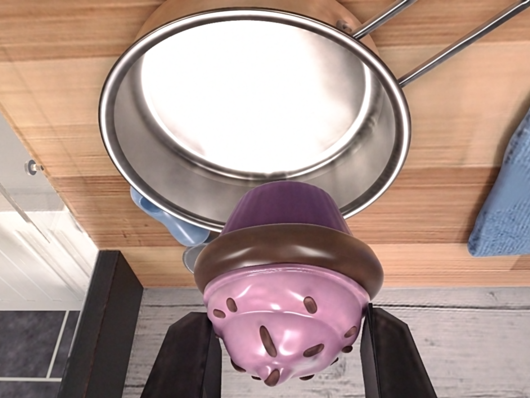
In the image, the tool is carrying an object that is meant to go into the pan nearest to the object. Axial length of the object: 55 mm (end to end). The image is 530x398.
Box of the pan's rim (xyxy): [111, 22, 396, 230]
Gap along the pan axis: 18 mm
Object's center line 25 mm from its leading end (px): [286, 281]
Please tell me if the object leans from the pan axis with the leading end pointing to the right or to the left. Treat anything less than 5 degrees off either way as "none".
none
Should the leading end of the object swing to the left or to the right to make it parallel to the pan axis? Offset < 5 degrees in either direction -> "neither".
neither
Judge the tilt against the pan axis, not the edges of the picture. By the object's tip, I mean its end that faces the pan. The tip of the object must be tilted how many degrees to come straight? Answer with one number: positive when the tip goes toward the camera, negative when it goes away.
-3°
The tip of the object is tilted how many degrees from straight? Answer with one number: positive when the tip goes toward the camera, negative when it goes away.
+3°
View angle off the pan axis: 47 degrees
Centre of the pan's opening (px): [251, 152]
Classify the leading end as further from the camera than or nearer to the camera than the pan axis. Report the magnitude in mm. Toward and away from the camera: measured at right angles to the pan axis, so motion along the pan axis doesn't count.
5 mm further
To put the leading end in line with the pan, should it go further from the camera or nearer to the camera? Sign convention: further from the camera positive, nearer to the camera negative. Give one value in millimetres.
-5
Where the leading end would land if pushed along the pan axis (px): [286, 163]
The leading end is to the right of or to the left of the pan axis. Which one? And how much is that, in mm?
12 mm right
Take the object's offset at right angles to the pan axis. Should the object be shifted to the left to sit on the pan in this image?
Yes
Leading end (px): [285, 207]
